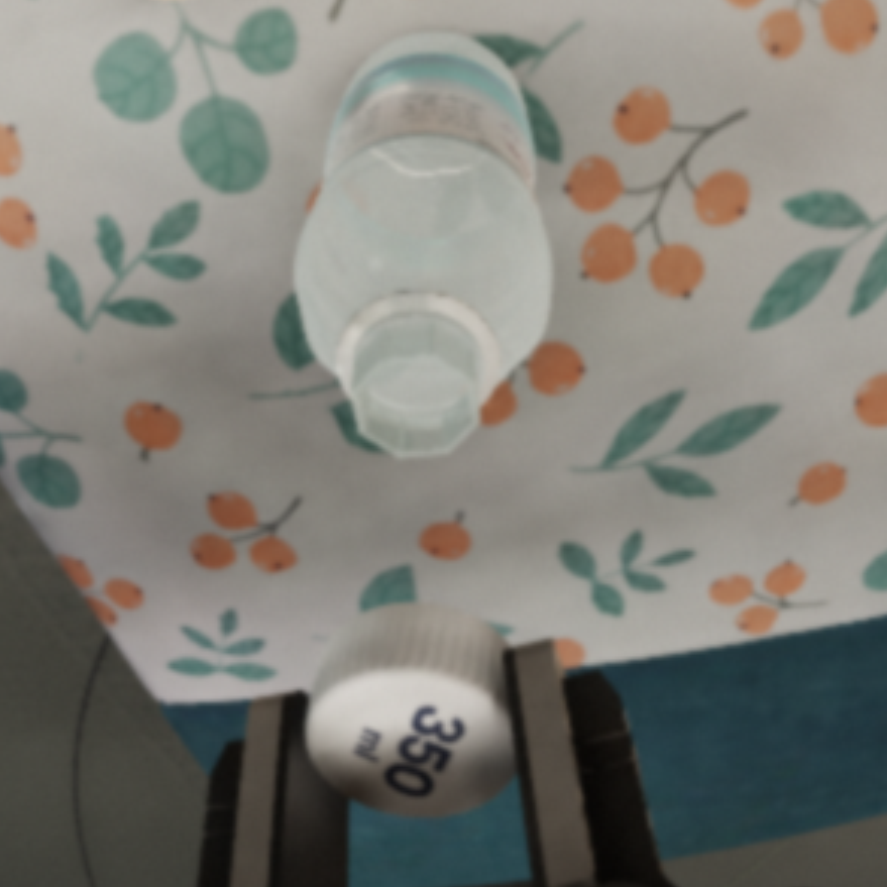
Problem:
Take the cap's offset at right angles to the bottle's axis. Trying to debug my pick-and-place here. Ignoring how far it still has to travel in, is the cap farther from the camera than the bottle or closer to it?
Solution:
Farther
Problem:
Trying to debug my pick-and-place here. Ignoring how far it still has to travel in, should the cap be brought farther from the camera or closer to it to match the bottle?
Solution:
Closer
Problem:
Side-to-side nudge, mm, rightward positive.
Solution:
-2.5 mm
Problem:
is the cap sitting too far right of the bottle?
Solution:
yes
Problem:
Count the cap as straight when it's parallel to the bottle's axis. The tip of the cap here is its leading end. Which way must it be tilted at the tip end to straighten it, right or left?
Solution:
left
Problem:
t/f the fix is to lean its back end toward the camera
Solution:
false
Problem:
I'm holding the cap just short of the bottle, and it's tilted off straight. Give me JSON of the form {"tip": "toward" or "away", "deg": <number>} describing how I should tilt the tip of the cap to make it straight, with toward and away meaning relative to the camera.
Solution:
{"tip": "toward", "deg": 10}
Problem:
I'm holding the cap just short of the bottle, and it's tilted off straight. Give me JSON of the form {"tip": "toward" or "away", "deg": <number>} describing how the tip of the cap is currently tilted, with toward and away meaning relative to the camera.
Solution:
{"tip": "away", "deg": 10}
